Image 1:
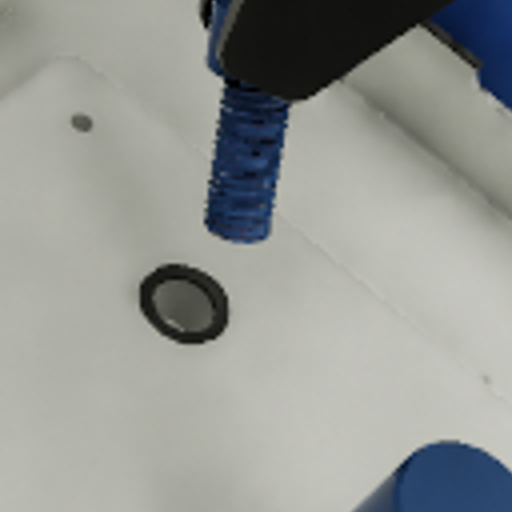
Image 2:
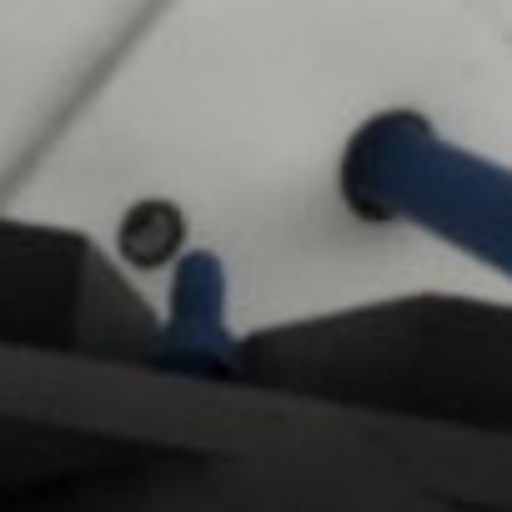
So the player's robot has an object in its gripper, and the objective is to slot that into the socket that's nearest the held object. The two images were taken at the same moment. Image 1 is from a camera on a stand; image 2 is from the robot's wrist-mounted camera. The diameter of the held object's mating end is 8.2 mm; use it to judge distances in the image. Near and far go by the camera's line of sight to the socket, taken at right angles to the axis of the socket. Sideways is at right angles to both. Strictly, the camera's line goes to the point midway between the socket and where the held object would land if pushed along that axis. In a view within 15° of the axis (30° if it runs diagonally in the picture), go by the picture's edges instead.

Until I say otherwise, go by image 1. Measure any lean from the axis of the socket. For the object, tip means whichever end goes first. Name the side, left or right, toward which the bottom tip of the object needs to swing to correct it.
left
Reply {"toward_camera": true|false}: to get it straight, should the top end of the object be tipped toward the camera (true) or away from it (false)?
{"toward_camera": true}
